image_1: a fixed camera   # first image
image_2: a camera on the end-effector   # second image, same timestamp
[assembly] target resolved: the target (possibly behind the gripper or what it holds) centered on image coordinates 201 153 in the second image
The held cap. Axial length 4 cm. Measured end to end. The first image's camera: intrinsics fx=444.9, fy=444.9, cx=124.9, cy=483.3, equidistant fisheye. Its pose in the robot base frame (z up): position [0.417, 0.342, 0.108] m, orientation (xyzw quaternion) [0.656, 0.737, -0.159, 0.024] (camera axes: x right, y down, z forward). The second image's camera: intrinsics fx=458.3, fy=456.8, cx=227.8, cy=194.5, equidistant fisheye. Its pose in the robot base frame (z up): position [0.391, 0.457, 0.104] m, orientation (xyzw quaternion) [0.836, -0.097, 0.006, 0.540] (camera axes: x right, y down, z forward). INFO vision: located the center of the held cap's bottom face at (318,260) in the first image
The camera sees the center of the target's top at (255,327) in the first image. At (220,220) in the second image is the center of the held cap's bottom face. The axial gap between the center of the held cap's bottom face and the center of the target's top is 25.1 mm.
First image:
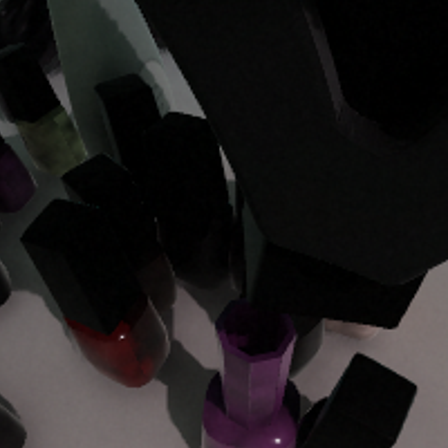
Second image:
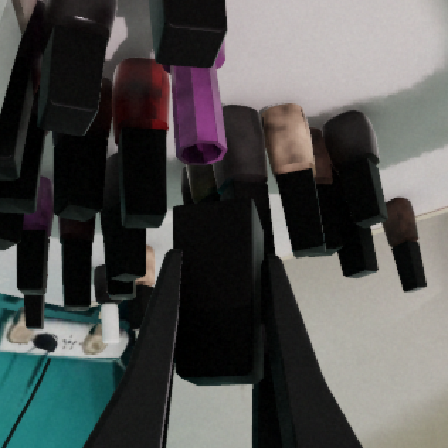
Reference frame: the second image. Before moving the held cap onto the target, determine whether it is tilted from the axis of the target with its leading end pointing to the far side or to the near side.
Far side
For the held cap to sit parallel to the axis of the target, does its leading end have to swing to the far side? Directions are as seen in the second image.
No
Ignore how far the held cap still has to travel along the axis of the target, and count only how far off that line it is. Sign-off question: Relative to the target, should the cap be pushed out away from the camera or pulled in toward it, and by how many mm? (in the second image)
Out away from the camera, 8.8 mm
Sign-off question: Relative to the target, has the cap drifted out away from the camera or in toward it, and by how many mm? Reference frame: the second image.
In toward the camera, 8.8 mm
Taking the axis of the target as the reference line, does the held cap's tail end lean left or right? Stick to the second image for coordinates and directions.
Left
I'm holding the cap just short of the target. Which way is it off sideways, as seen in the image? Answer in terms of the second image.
Right.
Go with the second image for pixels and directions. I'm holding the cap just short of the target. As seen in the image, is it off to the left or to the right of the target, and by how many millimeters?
To the right, 3.1 mm
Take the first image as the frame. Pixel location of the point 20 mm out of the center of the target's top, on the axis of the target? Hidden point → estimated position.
(256,257)
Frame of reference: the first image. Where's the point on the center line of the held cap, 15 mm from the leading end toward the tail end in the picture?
(348,170)
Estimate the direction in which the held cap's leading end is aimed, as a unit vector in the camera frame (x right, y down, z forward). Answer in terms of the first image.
[0.10, 0.27, 0.96]
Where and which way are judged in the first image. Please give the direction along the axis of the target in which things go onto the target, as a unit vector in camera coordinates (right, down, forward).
[0.24, 0.20, 0.95]
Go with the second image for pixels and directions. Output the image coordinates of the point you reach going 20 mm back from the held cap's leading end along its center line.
(220,296)
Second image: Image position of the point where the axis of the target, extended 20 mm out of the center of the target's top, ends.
(207,216)
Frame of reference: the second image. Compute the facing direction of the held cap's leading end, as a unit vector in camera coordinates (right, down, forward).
[-0.01, -0.85, 0.52]
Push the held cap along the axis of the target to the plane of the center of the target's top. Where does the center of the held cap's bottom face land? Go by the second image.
(210,136)
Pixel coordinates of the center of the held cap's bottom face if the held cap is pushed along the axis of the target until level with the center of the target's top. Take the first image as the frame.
(300,350)
